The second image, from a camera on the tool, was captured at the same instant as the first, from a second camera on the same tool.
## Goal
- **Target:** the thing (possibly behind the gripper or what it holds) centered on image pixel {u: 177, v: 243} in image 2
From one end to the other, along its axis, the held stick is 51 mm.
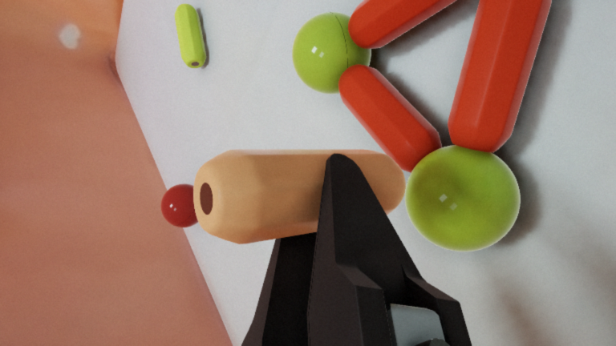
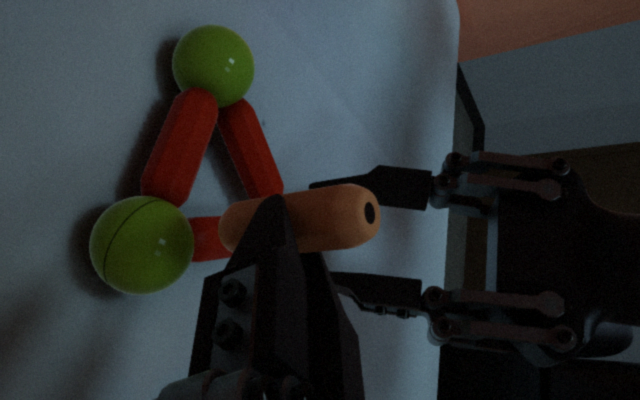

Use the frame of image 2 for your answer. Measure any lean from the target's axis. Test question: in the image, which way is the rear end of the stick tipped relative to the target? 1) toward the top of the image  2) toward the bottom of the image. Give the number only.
1
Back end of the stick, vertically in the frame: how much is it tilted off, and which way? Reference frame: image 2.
3°, up
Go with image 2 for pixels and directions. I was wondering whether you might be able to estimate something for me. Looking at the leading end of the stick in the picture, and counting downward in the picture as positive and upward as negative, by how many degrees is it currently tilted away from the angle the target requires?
+3°
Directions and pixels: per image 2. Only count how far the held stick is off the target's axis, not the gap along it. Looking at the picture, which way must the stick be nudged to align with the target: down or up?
Down
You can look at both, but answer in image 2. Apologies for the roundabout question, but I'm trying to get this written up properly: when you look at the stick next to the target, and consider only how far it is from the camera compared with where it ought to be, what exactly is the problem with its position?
It's too far from the camera
